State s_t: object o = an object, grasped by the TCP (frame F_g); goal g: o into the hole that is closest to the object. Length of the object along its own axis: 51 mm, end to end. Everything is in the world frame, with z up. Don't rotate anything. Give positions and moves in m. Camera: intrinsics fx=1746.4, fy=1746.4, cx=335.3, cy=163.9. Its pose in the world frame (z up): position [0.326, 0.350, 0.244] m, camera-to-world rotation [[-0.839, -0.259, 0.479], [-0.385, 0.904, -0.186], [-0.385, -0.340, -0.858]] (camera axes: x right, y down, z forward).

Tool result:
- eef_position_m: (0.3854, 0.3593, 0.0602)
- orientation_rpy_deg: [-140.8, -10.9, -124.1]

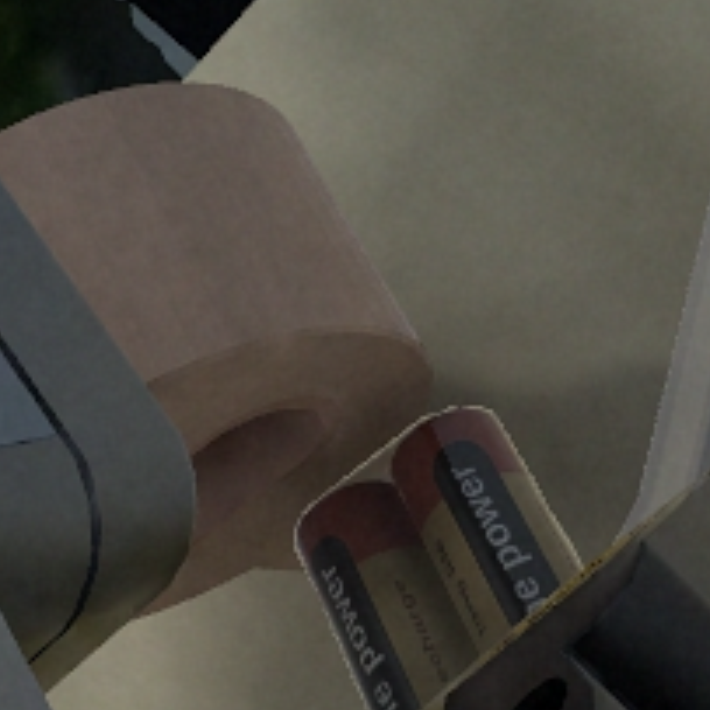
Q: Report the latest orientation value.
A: [-140.8, -10.9, -124.1]

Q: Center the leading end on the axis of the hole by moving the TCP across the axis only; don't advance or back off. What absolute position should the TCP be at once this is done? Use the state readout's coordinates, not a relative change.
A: (0.3955, 0.3731, 0.0758)
